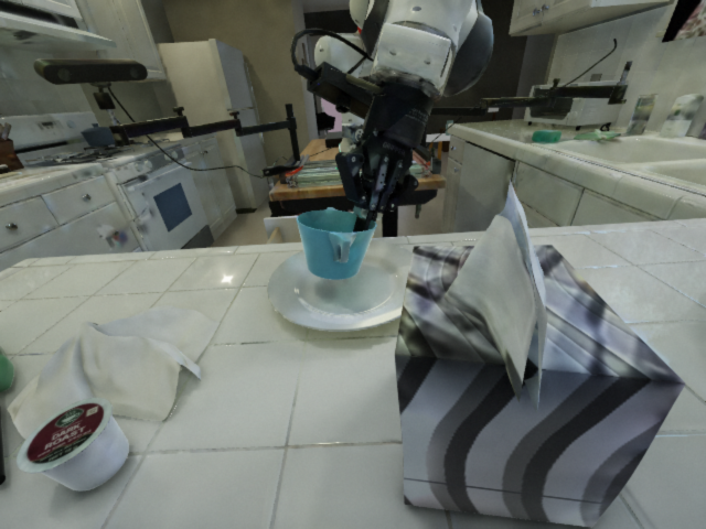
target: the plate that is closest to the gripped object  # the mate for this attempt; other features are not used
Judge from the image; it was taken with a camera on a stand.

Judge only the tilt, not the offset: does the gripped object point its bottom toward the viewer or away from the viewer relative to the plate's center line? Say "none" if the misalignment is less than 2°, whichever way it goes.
toward

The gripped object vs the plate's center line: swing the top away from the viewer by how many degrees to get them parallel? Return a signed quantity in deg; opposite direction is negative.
-6

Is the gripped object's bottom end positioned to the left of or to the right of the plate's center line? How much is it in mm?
left, 17.5 mm

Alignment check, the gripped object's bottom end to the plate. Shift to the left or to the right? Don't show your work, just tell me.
right

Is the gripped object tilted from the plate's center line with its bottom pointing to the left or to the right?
left

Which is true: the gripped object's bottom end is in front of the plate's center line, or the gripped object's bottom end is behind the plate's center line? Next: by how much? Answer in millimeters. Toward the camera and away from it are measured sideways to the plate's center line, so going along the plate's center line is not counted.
Hard to tell from this view: probably between 10.0 mm in front and 2.0 mm behind. A closer look or another angle would help.

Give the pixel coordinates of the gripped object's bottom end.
[333, 268]

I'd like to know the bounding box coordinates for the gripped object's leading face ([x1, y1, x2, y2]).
[307, 258, 358, 280]

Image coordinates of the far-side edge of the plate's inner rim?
[342, 241]

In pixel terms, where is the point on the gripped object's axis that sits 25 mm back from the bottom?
[334, 251]

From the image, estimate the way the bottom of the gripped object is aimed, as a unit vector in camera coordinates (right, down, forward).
[-0.09, 0.91, 0.41]

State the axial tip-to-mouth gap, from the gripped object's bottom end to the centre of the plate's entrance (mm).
11.4 mm

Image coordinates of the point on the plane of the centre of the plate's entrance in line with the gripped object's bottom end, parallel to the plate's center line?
[334, 275]

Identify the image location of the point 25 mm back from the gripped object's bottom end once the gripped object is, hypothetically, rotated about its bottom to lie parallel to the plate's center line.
[331, 252]
